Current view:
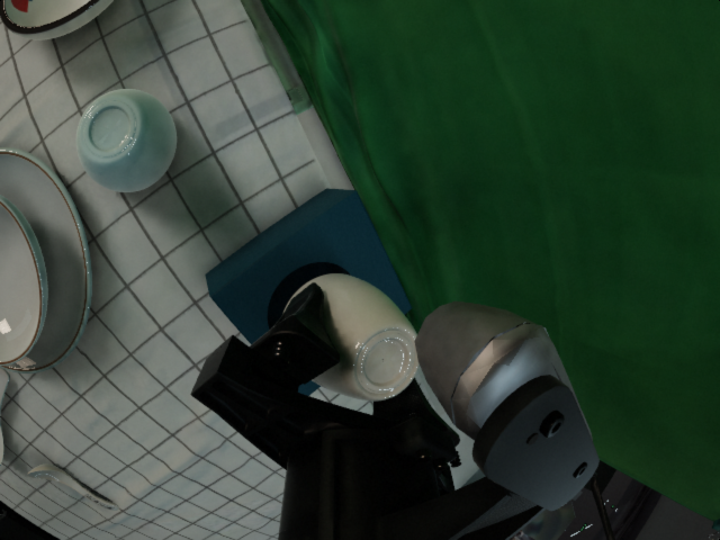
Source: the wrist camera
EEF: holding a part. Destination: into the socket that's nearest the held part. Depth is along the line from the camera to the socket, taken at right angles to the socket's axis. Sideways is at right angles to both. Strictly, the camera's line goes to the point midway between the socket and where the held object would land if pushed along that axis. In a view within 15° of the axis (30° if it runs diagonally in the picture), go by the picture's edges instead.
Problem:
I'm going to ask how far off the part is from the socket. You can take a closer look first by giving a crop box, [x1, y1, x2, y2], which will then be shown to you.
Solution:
[220, 220, 440, 440]
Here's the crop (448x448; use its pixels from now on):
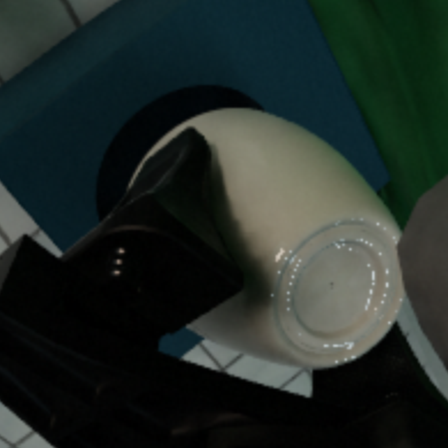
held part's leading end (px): [228, 215]
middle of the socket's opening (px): [195, 184]
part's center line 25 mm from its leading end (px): [257, 235]
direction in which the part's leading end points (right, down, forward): [-0.44, -0.09, 0.89]
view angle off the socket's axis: 32.5 degrees
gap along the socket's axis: 24 mm
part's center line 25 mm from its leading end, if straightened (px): [263, 247]
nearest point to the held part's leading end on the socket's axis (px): [223, 210]
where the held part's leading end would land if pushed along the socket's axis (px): [200, 189]
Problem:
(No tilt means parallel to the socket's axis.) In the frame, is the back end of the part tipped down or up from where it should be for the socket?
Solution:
up
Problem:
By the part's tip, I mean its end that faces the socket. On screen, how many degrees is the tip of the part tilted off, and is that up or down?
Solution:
3.6°, down
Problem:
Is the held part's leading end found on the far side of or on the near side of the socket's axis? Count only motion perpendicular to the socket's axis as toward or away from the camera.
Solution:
far side
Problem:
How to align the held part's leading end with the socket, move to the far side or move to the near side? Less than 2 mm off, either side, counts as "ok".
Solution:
near side
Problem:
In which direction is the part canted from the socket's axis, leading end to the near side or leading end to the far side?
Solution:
far side
